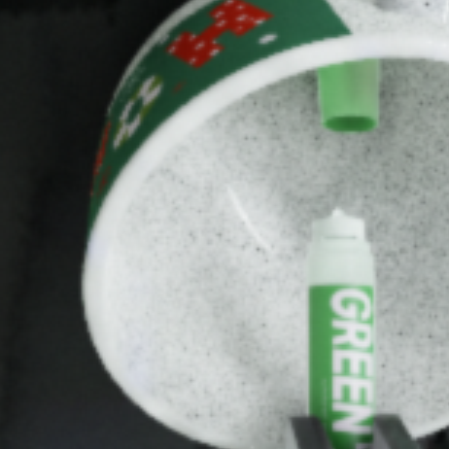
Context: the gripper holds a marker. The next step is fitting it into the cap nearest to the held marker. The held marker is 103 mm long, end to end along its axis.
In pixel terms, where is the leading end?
(338, 208)

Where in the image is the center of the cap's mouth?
(350, 124)

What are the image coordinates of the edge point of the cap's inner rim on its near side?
(350, 115)

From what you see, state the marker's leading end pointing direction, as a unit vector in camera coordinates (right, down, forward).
[0.00, -1.00, 0.02]

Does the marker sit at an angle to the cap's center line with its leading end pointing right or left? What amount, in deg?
1° left

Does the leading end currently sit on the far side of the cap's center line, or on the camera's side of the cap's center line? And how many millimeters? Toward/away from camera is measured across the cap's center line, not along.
Unclear from this view: probably between 12 mm to the camera's side and 1 mm to the camera's side. I'd look again from closer, or from another side.

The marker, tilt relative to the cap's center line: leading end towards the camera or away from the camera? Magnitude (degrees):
1° away
